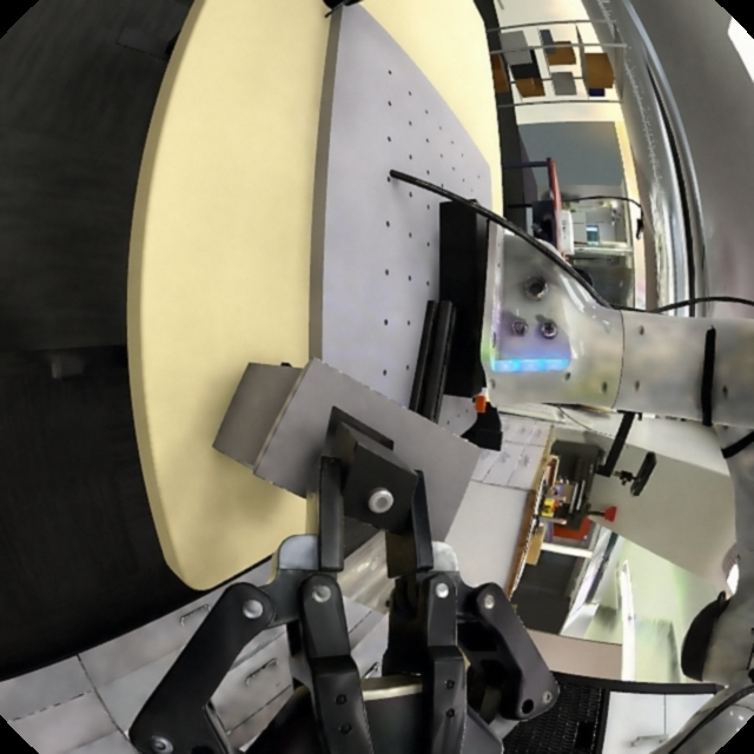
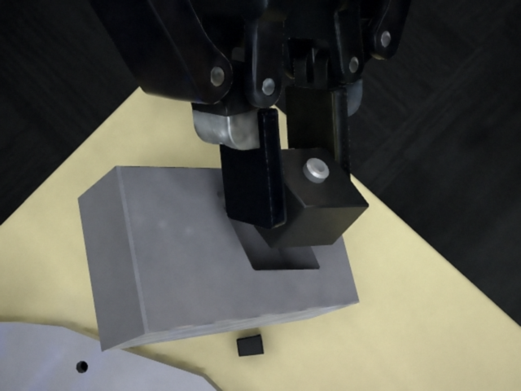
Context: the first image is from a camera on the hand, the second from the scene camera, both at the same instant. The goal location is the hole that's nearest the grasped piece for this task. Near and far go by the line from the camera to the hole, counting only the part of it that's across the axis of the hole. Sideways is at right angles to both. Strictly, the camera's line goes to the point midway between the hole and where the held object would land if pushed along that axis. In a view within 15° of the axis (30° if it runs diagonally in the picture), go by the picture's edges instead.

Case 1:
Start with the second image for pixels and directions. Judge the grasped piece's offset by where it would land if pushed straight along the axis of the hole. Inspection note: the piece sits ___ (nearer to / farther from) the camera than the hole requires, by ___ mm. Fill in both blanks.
Farther from, 1 mm
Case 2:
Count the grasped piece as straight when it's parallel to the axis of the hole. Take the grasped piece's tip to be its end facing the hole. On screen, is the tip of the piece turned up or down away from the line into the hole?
down
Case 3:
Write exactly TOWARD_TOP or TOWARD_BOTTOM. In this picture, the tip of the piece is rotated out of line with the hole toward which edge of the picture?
TOWARD_BOTTOM
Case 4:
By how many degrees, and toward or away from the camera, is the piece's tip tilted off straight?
1.6 degrees, away from the camera.
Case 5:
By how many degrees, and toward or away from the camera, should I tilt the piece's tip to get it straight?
1.6 degrees, toward the camera.
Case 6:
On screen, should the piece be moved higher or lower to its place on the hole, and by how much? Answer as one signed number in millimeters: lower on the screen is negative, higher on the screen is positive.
-2 mm
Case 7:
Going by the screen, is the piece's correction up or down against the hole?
The correction is down on the screen.
